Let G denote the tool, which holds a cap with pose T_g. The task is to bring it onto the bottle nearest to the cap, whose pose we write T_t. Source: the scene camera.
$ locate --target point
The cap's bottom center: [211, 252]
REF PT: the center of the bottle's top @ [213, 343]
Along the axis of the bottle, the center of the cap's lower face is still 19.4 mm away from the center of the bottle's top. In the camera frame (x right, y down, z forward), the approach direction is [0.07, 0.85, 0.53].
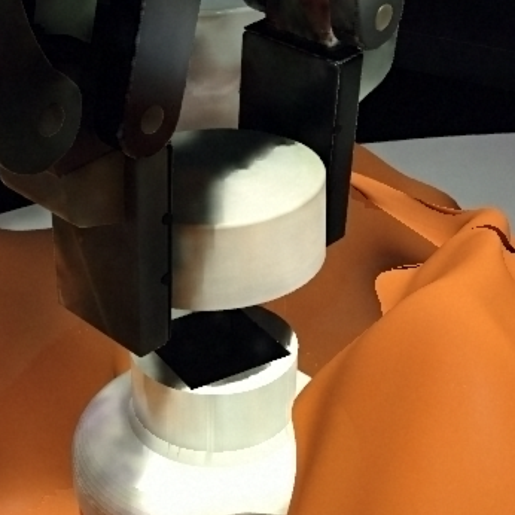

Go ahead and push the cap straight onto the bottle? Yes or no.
No. Tilt the cap's top 2 degrees right, pivoting on its bottom. Then push it straight on.
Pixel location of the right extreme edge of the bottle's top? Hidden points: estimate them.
[298, 343]
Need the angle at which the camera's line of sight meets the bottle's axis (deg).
55
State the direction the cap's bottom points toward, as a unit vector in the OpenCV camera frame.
[0.11, 0.86, 0.49]
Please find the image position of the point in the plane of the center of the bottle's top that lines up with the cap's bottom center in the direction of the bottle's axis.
[212, 342]
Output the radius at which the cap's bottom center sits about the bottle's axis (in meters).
0.0003
